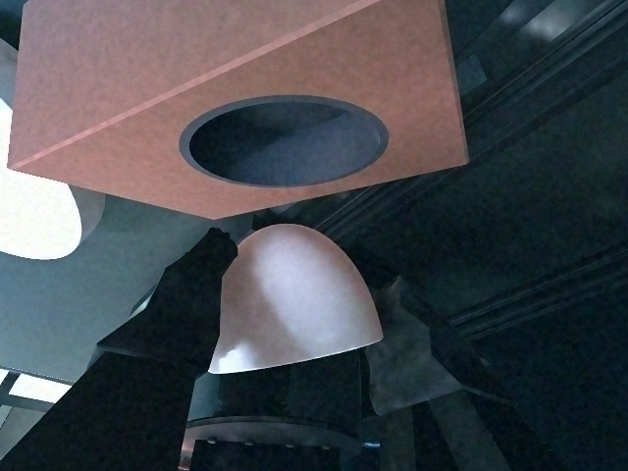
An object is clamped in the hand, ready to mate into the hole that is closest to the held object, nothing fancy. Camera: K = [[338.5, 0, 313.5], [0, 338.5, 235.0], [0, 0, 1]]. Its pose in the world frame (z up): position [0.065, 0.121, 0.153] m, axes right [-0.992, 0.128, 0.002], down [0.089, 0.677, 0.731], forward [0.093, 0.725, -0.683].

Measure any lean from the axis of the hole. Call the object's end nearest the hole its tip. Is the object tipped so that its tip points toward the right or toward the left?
Its tip points toward the left.

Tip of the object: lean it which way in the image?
Right

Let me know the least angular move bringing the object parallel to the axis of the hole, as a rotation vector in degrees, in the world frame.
[-3, 6, -4]

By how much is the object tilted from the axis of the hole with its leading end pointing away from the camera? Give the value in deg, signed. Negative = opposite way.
4

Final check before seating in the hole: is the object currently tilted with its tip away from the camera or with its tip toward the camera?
It is tilted with its tip 4° away from the camera.

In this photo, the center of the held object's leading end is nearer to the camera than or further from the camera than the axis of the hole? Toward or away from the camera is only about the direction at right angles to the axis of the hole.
Further

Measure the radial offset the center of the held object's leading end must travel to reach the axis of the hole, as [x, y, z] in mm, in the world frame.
[-5.0, -8.7, 5.6]

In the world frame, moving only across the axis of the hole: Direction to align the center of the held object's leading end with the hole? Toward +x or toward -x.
-x

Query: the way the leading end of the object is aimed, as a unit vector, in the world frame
[0.12, -0.49, -0.86]
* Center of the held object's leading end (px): (277, 227)
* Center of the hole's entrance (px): (286, 154)
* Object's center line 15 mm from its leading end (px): (287, 289)
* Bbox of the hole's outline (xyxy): [189, 101, 379, 185]
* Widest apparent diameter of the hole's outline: 191 px
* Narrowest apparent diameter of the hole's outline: 83 px
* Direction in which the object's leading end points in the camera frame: [-0.18, -0.95, 0.24]
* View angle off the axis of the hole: 66 degrees
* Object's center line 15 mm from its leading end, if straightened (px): (280, 290)
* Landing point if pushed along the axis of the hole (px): (274, 174)
